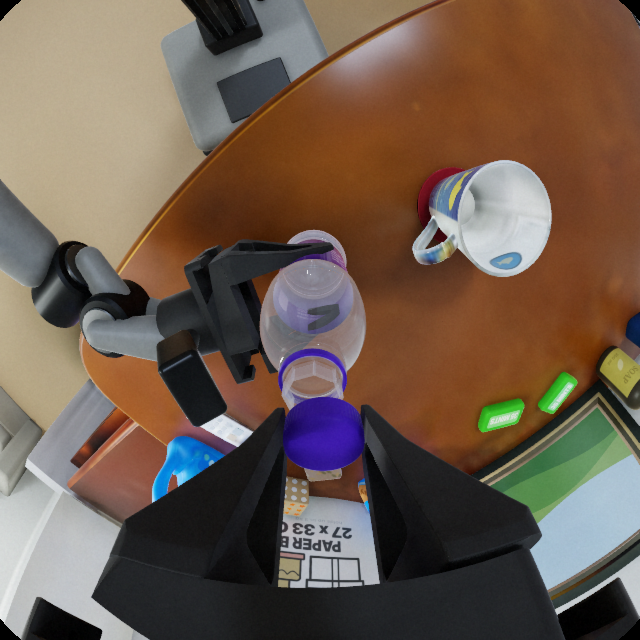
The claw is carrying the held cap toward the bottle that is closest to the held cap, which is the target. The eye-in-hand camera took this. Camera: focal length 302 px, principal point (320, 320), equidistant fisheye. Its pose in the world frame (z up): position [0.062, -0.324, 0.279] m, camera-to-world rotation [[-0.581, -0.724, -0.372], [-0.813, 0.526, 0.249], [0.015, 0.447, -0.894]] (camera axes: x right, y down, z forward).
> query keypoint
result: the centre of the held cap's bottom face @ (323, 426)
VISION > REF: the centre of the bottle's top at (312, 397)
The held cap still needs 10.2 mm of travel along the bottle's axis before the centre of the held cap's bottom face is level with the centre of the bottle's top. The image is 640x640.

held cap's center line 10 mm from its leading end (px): (323, 445)
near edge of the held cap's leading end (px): (323, 396)
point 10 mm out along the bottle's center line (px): (312, 415)
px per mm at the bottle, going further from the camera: 1.9
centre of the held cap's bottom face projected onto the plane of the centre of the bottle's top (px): (322, 408)
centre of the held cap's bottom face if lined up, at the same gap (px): (312, 415)
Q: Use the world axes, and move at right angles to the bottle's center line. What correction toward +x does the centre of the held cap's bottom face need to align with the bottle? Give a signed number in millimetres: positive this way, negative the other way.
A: 7.1
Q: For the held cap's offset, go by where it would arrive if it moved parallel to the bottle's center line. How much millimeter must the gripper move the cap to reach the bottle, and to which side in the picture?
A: 4.0 mm to the left
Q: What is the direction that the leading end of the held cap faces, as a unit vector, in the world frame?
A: [-0.04, 0.03, -1.00]
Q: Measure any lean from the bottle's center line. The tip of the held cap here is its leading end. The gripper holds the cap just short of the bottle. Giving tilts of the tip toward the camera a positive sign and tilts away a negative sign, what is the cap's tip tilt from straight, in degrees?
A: -2.9°
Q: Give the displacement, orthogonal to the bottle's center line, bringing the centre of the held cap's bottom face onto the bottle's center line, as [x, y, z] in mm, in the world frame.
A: [7.1, -0.2, 0.0]
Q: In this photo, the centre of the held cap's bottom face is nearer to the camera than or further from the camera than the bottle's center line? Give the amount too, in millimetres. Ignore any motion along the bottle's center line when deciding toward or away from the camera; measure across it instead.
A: 5.9 mm further
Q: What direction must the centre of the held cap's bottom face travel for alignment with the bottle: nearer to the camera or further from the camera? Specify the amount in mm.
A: 5.9 mm nearer
